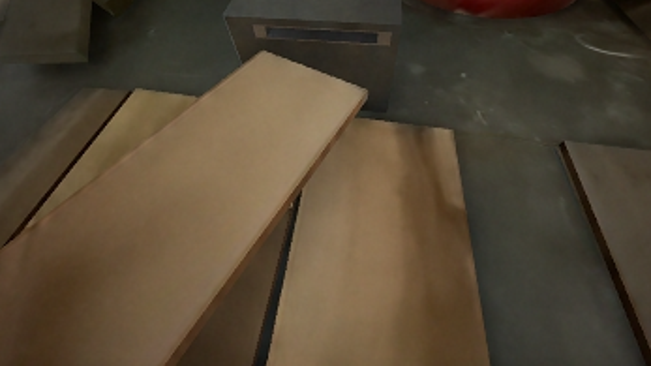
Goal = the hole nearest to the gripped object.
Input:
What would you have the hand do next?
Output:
Tilt the gripped object's rear end 23° right, pivoting on its leading end. Then slide it straight in.
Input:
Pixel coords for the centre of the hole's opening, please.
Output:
[320, 35]
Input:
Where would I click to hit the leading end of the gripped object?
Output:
[312, 72]
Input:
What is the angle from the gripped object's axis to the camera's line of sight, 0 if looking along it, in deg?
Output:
51
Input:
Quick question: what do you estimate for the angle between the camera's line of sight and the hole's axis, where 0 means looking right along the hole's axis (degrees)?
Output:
39
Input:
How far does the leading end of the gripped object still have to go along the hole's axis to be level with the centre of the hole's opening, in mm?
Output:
25.9 mm
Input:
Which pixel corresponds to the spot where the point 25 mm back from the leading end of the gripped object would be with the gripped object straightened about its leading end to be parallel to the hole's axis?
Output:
[300, 118]
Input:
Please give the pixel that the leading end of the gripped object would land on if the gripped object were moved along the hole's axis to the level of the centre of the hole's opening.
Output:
[321, 35]
